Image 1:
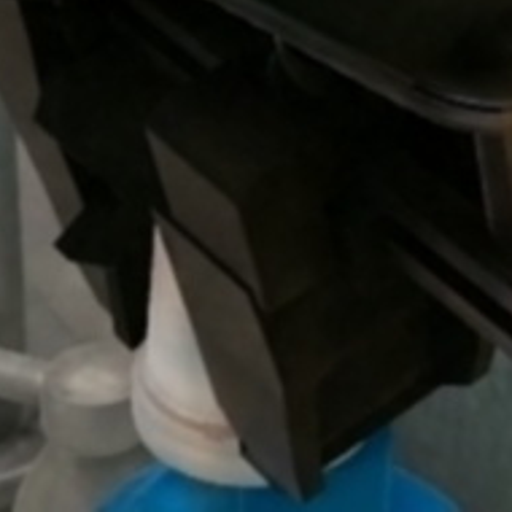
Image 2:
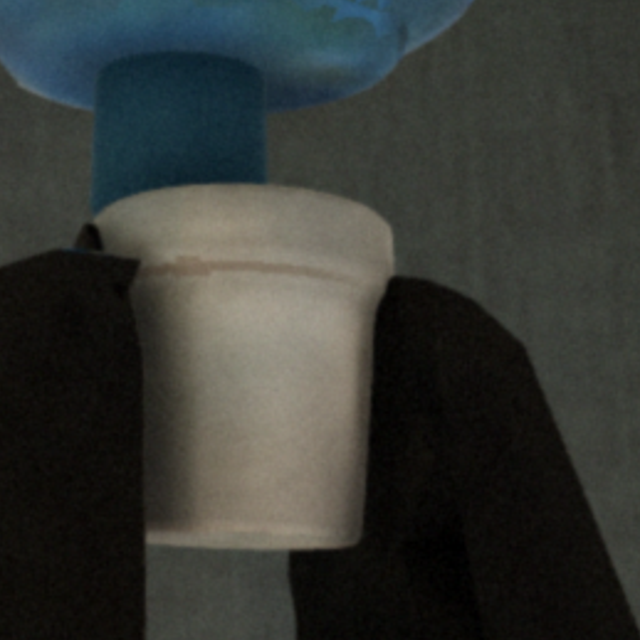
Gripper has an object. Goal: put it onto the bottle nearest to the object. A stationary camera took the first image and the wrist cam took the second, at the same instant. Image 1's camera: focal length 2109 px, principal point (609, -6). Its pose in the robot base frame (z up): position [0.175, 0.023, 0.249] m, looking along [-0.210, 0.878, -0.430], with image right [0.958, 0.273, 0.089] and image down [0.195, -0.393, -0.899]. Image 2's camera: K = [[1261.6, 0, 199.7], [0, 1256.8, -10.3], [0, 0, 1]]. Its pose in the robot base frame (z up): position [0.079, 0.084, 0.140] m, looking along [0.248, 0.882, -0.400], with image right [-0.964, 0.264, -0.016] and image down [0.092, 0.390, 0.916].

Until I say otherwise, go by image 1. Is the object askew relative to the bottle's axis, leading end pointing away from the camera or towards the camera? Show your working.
If it were straight, the object would be seen about 53° from end-on
It's seen about 50° from end-on
Its rear end leans 53 - 50 = 3° towards the camera, so its leading end points away from the camera
=> away
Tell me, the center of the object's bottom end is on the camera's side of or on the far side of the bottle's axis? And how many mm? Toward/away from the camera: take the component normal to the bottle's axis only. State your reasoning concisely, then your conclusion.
Image 1: leading end at (258, 405), bottle at (316, 425)
Image 2: leading end at (241, 229), bottle at (179, 215)
Let g be the gap along the axis, d the offset away from image 1's camera, and s the offset to the right in image 1
s ≈ -5.9 mm
In image 1 it looks 1.9 mm out along the axis: 0.79 g + 0.61 d + 0.01 s = 1.9
In image 2 it looks 5.2 mm across the axis (right is positive): 0.63 d - 0.78 s = 5.2
Solving: g = 1.7 mm, d = 0.9 mm
=> 0.9 mm to the far side
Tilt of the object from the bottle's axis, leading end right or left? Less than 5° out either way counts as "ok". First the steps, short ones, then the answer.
Leading end at (258, 405)
10 mm back along its center line: (257, 327)
If it were straight, that would be at (260, 323)
The difference has a component of 2.6 px left
At about 10.16 px/mm, that's 2.6 / 10.16 = 0.3 mm
Its rear end leans asin(0.3 / 10) = 2° that way, so its leading end points right
=> ok
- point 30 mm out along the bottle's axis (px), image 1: (325, 172)
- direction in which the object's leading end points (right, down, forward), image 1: [-0.07, 0.87, 0.49]
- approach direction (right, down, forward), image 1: [-0.09, 0.90, 0.43]
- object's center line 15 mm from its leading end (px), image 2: (237, 416)
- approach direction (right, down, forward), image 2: [0.02, -0.92, 0.40]
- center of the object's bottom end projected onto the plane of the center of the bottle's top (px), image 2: (241, 208)
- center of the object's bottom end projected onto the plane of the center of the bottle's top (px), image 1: (258, 419)
